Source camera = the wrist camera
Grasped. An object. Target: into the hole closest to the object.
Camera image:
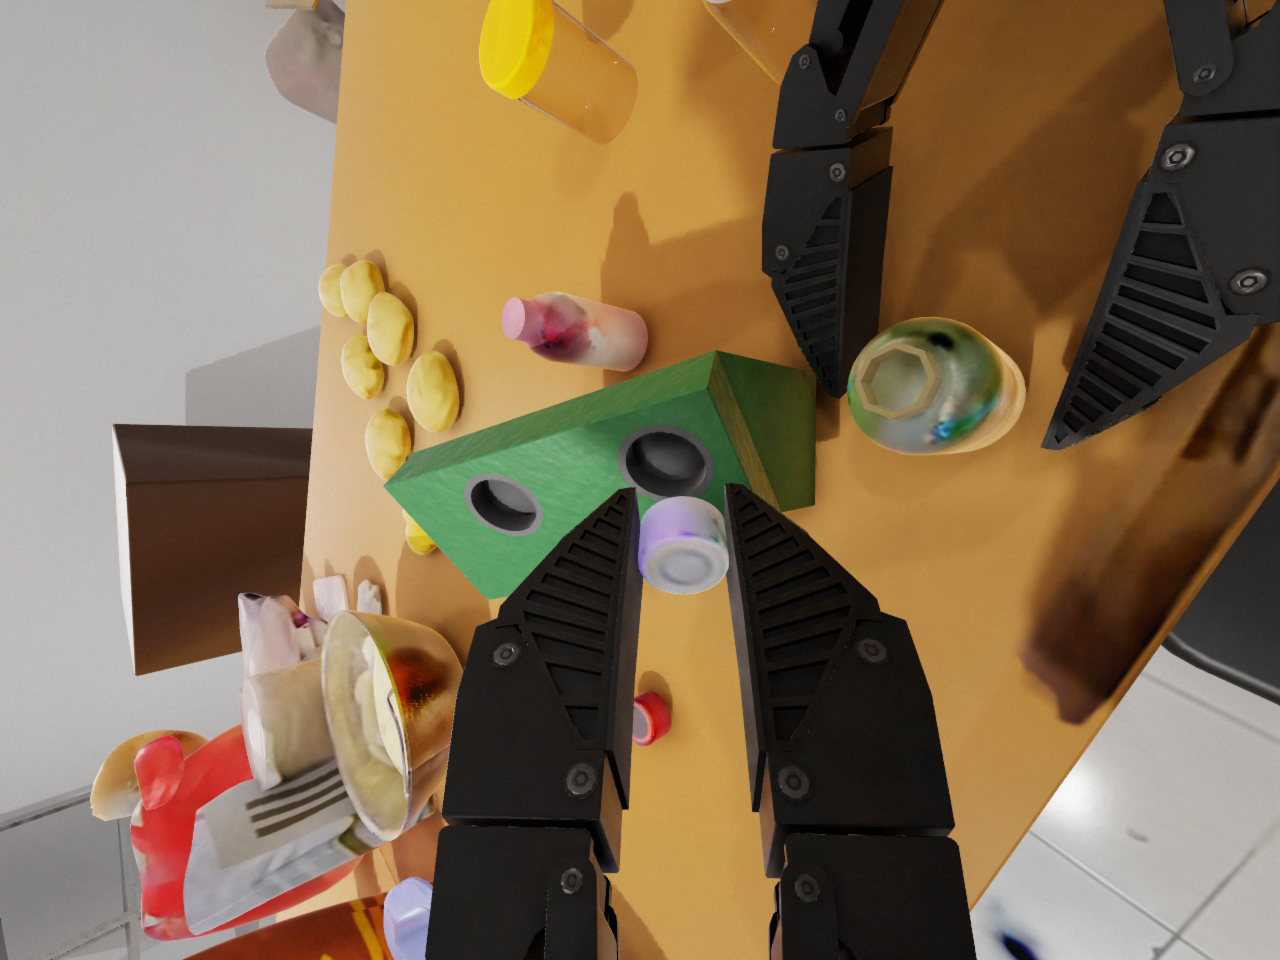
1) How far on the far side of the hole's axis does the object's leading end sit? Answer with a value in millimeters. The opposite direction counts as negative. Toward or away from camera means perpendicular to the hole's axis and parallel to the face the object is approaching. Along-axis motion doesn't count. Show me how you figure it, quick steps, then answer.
Leading end at x=682, y=525, hole at x=665, y=466
Gap along the axis ≈ 25.7 mm
Pushed straight in, it lands at x=694, y=468
Its miss has a component of 5.0 px nearer to the camera
Scale that way ≈ 2.48 px/mm
Offset = 5.0 / 2.48 = 2.0 mm
Final answer: -2.0
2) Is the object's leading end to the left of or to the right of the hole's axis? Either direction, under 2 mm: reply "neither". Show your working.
Leading end at x=682, y=525, hole at x=665, y=466
Gap along the axis ≈ 25.7 mm
Pushed straight in, it lands at x=694, y=468
Its miss has a component of 29.4 px to the right
Scale that way ≈ 3.2 px/mm
Offset = 29.4 / 3.2 = 9.2 mm
Final answer: right
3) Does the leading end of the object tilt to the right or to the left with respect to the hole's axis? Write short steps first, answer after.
Leading end at x=682, y=525
10 mm back along its center line: x=683, y=552
If it were straight, that would be at x=676, y=552
The difference has a component of 6.3 px to the right
At about 3.87 px/mm, that's 6.3 / 3.87 = 1.6 mm
Its tail end leans asin(1.6 / 10) = 9° that way, so its leading end points to the left
Final answer: left
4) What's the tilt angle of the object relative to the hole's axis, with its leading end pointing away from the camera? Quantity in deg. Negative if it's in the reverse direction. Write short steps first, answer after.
Leading end at x=682, y=525
10 mm back along its center line: x=683, y=552
If it were straight, that would be at x=676, y=552
The difference has a component of 1.2 px nearer to the camera
At about 2.59 px/mm, that's 1.2 / 2.59 = 0.5 mm
Its tail end leans asin(0.5 / 10) = 3° that way, so its leading end points further from the camera
Final answer: 3
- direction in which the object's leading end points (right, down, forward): [0.05, -0.62, 0.78]
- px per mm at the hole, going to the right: 3.2
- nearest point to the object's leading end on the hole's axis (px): x=648, y=522
